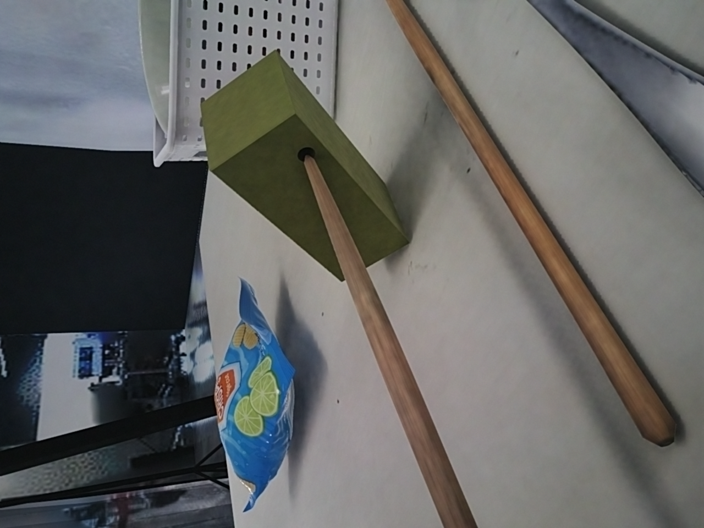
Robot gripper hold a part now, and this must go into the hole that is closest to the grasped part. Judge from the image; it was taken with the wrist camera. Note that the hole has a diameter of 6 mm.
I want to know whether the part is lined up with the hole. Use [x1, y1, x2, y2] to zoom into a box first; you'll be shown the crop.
[270, 110, 370, 210]
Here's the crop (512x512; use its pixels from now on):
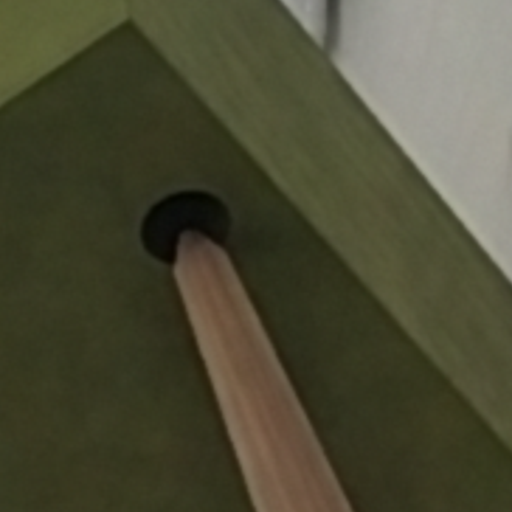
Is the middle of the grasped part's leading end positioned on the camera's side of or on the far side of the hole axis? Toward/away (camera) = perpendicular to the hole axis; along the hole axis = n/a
far side
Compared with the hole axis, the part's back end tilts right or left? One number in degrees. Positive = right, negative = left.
+4
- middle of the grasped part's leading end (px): x=189, y=237
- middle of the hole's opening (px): x=185, y=227
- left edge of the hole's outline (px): x=141, y=241
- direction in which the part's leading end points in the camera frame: [-0.30, -0.73, 0.61]
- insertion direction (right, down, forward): [-0.24, -0.75, 0.62]
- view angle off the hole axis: 40°
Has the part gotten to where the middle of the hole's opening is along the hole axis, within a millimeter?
yes
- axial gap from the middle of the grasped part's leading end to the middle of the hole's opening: 0 mm
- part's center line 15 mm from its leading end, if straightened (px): x=235, y=388
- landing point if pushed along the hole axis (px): x=188, y=235
